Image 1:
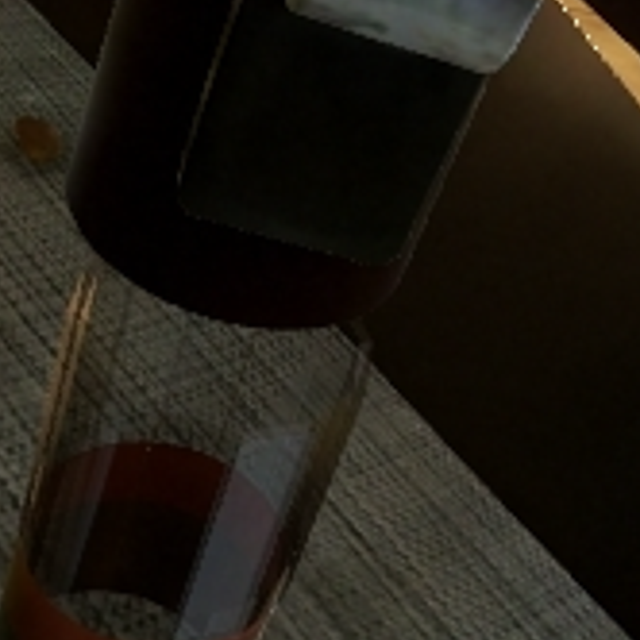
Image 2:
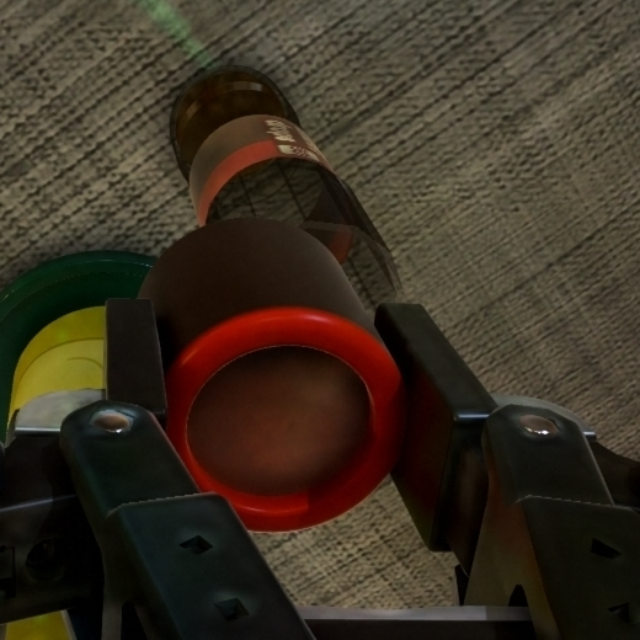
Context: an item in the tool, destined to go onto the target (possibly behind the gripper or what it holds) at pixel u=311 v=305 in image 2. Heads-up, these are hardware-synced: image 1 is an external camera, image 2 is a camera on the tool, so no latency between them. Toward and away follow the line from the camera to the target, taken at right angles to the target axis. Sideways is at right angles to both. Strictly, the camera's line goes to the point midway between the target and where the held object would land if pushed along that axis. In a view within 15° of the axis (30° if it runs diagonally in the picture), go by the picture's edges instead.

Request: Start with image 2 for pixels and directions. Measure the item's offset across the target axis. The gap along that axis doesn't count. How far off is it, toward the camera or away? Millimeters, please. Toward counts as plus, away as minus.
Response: +4.7 mm

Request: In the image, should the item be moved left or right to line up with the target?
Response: Right
